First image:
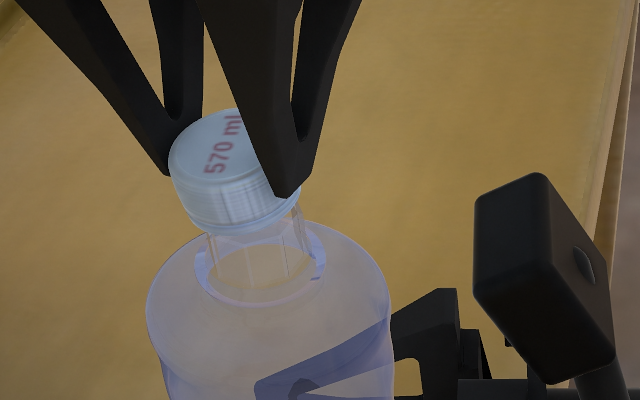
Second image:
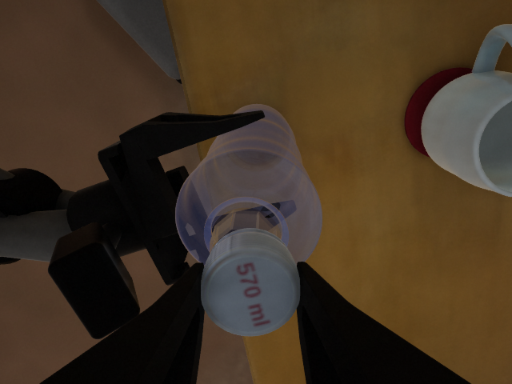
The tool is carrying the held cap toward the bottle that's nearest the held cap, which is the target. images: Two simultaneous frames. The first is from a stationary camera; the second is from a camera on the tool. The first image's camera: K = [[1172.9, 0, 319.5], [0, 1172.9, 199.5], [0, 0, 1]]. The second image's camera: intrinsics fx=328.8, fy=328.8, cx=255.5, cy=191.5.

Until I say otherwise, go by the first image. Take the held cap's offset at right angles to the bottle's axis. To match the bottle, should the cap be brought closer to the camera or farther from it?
Closer
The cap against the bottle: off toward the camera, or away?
away
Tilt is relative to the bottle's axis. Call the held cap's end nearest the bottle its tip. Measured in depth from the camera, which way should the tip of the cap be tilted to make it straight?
Toward the camera
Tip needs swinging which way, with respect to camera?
Toward the camera.
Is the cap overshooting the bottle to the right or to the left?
left
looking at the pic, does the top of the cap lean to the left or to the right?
left
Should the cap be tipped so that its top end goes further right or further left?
right
